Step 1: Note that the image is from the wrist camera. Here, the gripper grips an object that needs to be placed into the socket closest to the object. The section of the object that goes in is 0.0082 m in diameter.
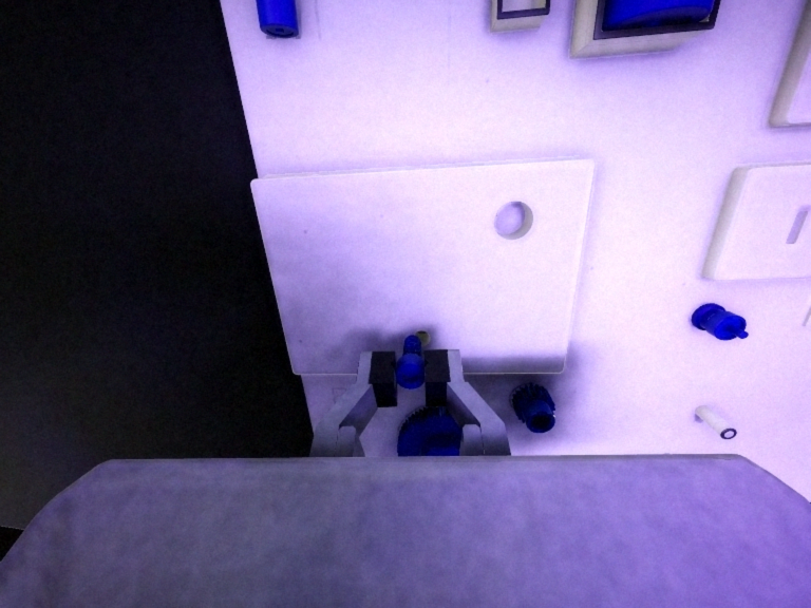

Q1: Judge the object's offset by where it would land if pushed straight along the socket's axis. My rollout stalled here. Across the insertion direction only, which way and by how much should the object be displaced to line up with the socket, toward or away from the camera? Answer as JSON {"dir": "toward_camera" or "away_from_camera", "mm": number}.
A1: {"dir": "away_from_camera", "mm": 4.0}
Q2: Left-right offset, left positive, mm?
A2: 4.3 mm
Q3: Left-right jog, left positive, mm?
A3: -4.3 mm
